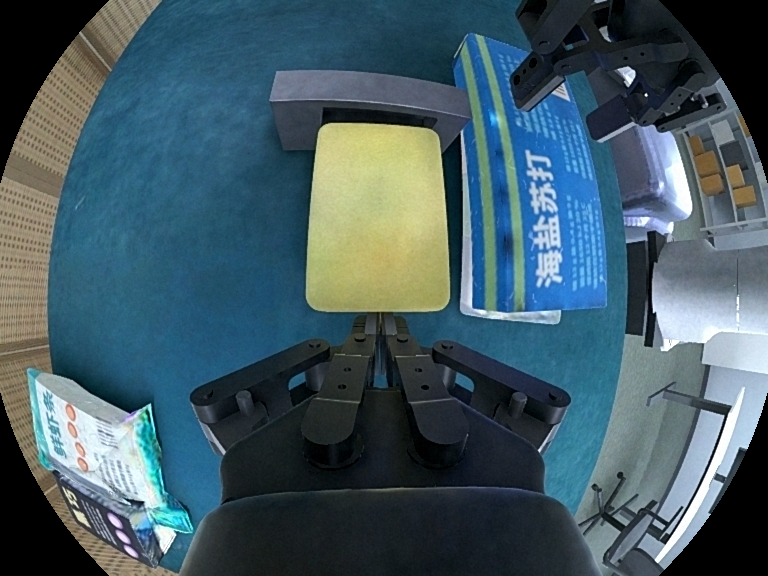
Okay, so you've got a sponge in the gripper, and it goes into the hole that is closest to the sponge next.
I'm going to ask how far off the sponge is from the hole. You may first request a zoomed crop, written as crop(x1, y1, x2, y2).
crop(230, 50, 580, 400)
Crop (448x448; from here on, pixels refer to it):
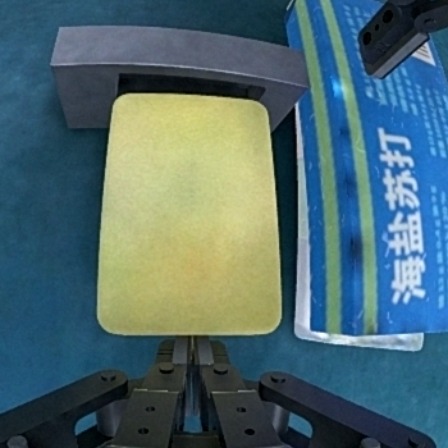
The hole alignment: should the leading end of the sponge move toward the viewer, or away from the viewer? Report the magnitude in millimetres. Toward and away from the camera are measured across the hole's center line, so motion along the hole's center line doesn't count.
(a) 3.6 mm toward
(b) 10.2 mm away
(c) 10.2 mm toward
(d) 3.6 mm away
d
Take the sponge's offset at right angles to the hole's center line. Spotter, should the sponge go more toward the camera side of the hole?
No
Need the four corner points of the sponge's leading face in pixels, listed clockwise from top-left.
(121, 91), (260, 99), (248, 128), (125, 123)
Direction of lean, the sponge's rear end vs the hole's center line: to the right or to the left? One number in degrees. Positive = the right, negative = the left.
0
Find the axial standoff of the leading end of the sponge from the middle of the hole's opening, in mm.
12.7 mm
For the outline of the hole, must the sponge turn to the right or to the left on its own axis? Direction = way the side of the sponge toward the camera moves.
Right
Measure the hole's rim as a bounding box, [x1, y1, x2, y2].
[114, 73, 267, 115]
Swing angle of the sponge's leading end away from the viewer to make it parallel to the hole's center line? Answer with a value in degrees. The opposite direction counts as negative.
-5
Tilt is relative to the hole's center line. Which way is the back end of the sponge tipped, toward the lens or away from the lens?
Toward the lens
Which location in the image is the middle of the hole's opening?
(188, 93)
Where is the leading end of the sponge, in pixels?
(189, 109)
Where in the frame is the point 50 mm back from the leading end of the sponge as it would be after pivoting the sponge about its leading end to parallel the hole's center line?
(189, 201)
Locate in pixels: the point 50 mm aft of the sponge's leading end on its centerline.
(189, 197)
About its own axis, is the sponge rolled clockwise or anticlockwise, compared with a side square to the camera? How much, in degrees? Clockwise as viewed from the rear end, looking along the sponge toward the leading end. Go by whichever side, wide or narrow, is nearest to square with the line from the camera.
Clockwise, 5 degrees
